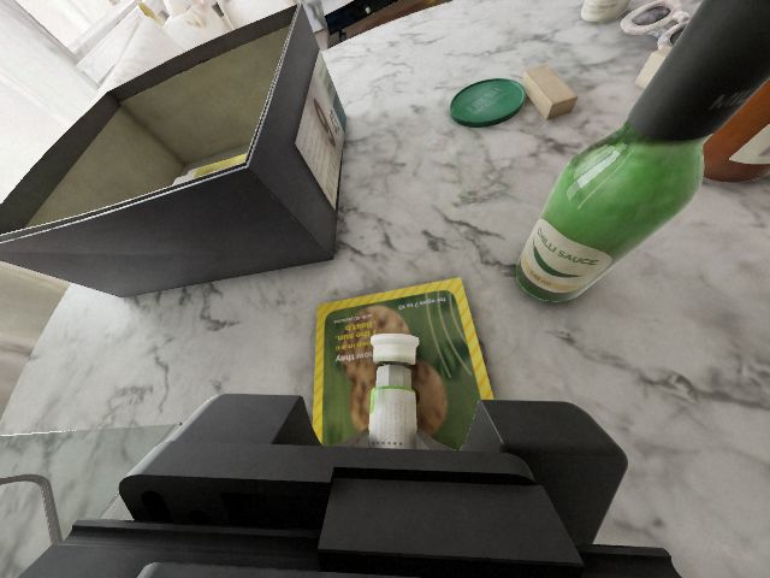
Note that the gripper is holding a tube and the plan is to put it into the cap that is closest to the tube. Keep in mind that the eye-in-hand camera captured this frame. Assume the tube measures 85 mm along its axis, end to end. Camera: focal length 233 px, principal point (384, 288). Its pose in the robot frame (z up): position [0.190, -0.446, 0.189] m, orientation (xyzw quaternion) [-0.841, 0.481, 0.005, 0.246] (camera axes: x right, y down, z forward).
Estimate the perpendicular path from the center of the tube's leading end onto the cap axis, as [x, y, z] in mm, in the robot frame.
[0.5, -1.0, 3.7]

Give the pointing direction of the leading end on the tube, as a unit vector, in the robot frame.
[0.80, 0.55, -0.24]

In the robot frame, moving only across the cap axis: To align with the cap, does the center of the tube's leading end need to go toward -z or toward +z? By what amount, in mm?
Hard to tell from this view: somewhere between 0 mm and 15 mm +z. A closer look or another angle would help.

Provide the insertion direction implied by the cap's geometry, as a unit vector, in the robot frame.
[0.86, 0.51, 0.03]

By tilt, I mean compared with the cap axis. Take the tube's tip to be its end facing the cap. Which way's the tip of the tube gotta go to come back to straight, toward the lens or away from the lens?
Toward

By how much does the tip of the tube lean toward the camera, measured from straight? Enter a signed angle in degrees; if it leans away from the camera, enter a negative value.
-16°
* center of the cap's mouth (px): (394, 363)
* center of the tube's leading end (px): (393, 370)
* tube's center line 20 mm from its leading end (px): (393, 402)
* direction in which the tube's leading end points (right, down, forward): [0.04, -0.78, 0.62]
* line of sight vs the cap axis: 85 deg
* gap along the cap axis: 5 mm
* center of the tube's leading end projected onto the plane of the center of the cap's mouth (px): (393, 363)
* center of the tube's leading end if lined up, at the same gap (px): (393, 370)
